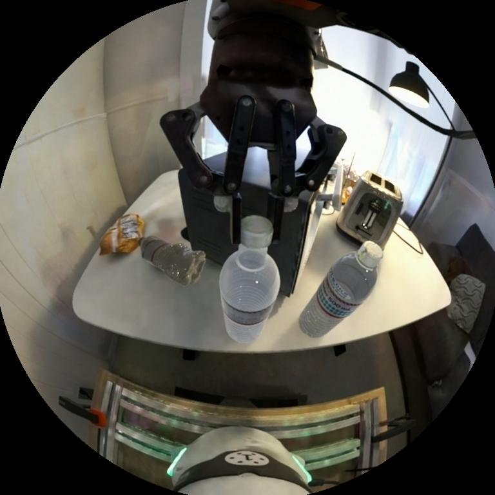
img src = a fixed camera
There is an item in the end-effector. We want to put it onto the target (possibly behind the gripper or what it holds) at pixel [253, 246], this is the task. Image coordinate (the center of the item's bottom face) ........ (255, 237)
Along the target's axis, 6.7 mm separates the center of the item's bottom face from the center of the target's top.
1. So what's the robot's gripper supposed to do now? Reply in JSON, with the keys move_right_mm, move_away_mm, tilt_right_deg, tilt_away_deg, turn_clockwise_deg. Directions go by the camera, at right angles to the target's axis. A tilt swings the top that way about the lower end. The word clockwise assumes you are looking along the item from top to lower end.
{"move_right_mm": -0.7, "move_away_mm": -3.8, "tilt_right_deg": 0, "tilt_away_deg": -1, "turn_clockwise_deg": 0}
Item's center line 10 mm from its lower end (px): (256, 228)
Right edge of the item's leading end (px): (271, 239)
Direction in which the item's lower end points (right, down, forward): [-0.06, 0.72, 0.69]
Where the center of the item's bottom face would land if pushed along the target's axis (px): (254, 243)
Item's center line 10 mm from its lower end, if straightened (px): (256, 228)
